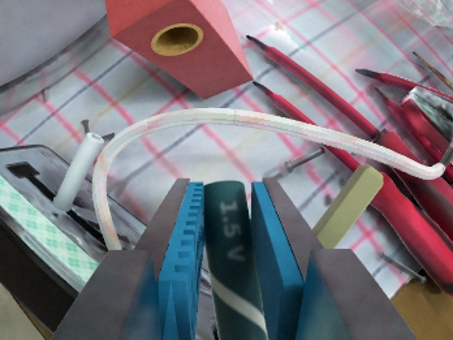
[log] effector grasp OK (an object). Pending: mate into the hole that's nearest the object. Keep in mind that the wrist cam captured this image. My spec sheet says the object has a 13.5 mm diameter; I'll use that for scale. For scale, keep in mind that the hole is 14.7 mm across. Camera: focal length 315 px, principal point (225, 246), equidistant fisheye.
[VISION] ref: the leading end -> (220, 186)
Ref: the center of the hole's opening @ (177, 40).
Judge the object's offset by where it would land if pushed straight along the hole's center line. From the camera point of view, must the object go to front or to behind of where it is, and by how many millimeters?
To behind, 1.7 mm
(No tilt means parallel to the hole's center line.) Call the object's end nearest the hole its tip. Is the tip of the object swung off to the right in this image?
Yes.
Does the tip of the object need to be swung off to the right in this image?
No.
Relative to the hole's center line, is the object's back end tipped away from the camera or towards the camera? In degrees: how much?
Towards, 5°
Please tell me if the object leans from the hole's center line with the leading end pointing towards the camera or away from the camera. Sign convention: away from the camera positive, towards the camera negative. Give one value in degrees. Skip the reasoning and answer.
+5
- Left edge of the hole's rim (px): (156, 46)
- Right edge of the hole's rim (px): (198, 34)
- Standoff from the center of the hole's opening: 54.6 mm
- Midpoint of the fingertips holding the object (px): (226, 207)
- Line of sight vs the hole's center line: 52°
